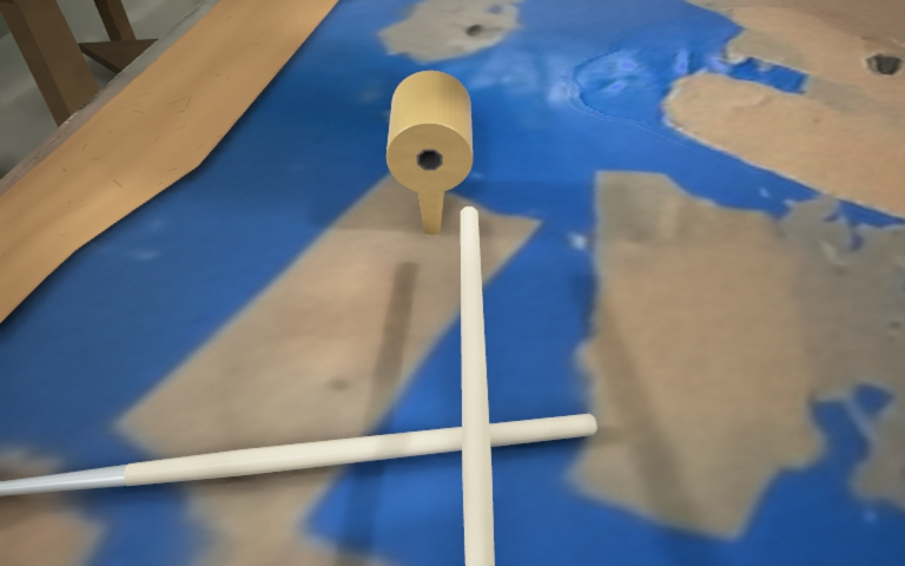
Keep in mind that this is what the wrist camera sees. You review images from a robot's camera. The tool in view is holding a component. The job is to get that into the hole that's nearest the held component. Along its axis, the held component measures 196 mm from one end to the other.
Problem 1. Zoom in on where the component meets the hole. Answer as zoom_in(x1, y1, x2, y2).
zoom_in(380, 100, 560, 280)
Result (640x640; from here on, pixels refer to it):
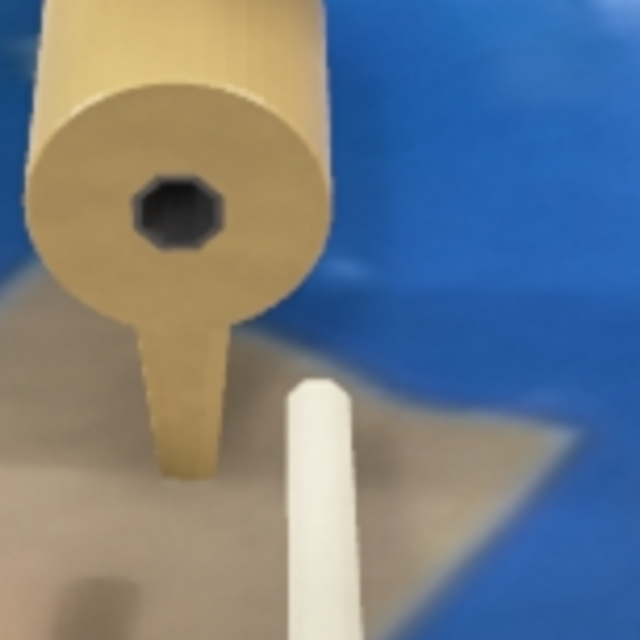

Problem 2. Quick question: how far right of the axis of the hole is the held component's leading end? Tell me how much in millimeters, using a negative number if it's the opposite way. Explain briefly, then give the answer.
Leading end at [317, 400], hole at [178, 213]
Gap along the axis ≈ 18.9 mm
Pushed straight in, it lands at [314, 281]
Its miss has a component of 136.3 px right
Scale that way ≈ 9.66 px/mm
Offset = 136.3 / 9.66 = 14.1 mm
=> 14.1

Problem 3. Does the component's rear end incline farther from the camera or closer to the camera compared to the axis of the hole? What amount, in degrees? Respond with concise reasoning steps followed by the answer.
Leading end at [317, 400]
30 mm back along its center line: [323, 594]
If it were straight, that would be at [324, 618]
The difference has a component of 23.2 px closer to the camera
At about 7.78 px/mm, that's 23.2 / 7.78 = 3.0 mm
Its rear end leans asin(3.0 / 30) = 6° that way, so its leading end points farther from the camera
=> 6° closer

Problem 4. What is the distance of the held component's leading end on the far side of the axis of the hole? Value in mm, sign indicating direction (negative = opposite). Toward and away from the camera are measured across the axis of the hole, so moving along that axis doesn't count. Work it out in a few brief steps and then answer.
Leading end at [317, 400], hole at [178, 213]
Gap along the axis ≈ 18.9 mm
Pushed straight in, it lands at [314, 281]
Its miss has a component of 68.0 px farther from the camera
Scale that way ≈ 7.85 px/mm
Offset = 68.0 / 7.85 = 8.7 mm
=> 8.7

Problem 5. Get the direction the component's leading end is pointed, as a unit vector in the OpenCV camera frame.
[0.00, -0.66, 0.75]

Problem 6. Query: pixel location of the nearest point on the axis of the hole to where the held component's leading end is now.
[174, 331]
